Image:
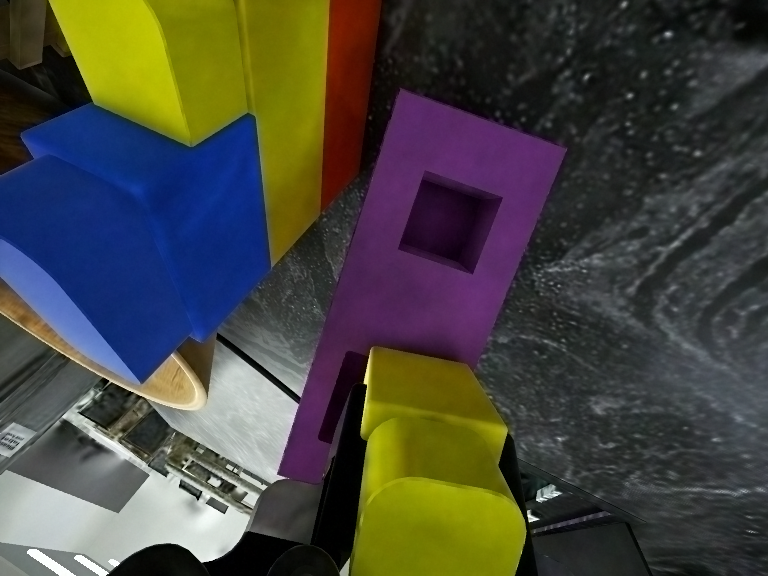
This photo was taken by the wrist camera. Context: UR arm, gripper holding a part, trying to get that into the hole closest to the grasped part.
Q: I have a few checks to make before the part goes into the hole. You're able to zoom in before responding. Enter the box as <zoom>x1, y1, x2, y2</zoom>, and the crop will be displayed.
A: <zoom>240, 186, 630, 576</zoom>
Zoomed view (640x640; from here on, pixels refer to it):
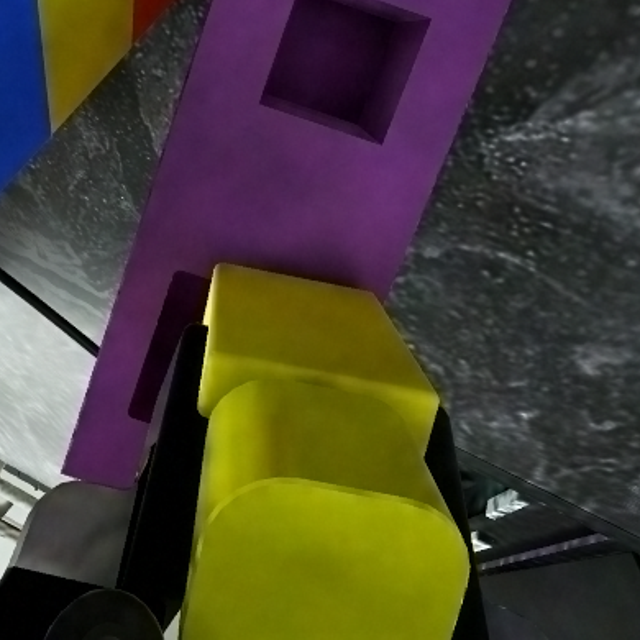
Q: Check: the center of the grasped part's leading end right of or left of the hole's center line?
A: right
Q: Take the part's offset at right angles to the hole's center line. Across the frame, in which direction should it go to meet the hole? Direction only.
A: left
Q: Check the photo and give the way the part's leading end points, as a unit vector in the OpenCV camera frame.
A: [-0.01, -0.16, 0.99]
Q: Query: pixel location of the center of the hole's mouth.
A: [230, 370]
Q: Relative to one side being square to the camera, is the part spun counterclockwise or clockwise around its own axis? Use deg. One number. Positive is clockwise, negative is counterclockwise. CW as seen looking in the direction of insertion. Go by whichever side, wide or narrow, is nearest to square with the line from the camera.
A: 22
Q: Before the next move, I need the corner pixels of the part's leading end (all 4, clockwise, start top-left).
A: [215, 260], [376, 292], [338, 440], [183, 411]
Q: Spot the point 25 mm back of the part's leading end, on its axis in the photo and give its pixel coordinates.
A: [291, 426]
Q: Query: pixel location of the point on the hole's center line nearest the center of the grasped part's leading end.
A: [229, 382]
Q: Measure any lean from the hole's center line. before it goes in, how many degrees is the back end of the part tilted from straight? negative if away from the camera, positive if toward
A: +2°
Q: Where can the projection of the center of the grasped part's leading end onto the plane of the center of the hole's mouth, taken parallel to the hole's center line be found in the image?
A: [278, 341]
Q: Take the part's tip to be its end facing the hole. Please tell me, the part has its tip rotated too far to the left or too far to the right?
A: Too far to the left.
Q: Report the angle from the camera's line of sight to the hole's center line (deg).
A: 30
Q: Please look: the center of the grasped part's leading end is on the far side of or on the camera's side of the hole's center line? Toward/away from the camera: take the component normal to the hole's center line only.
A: camera's side
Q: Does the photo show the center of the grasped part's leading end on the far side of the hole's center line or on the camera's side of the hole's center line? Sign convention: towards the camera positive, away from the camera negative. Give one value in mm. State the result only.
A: 6
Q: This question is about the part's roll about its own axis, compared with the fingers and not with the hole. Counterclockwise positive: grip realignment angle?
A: -9°
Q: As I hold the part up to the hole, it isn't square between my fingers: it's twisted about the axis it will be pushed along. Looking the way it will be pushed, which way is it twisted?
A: Counterclockwise
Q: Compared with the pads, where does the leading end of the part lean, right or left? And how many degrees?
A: 1 degree right
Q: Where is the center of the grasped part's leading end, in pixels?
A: [279, 352]
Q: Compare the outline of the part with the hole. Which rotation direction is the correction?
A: Clockwise
